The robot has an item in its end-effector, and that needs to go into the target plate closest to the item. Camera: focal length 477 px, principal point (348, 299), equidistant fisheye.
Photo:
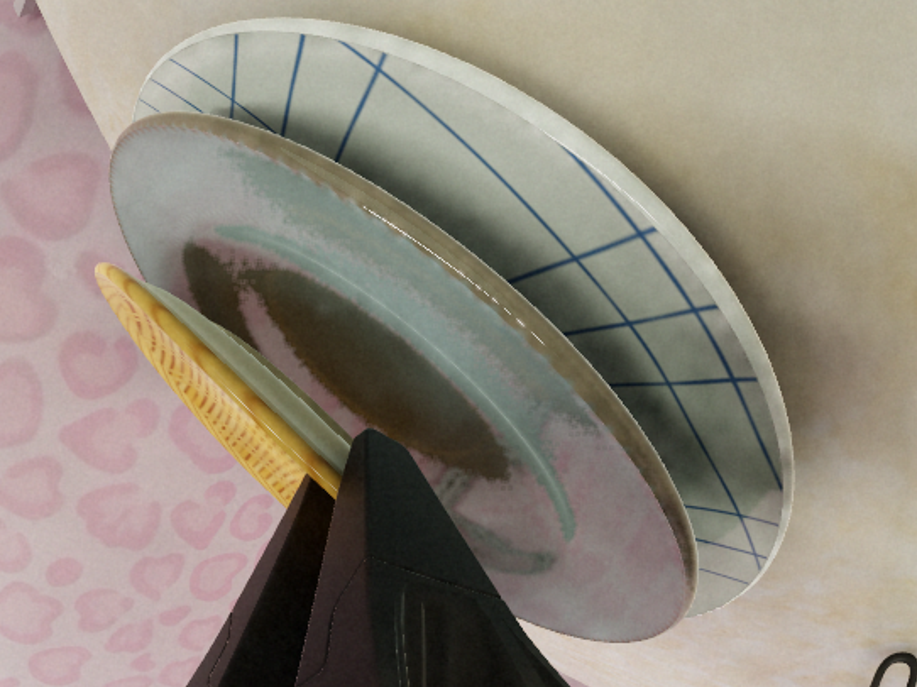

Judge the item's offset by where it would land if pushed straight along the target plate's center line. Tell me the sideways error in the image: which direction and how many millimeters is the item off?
Left, 12.3 mm
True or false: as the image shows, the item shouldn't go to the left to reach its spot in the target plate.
True
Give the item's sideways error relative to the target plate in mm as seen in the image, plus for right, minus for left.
-12.3 mm
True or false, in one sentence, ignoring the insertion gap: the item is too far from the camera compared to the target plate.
True, it is too far from the camera.
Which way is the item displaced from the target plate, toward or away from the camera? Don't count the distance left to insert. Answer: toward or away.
away
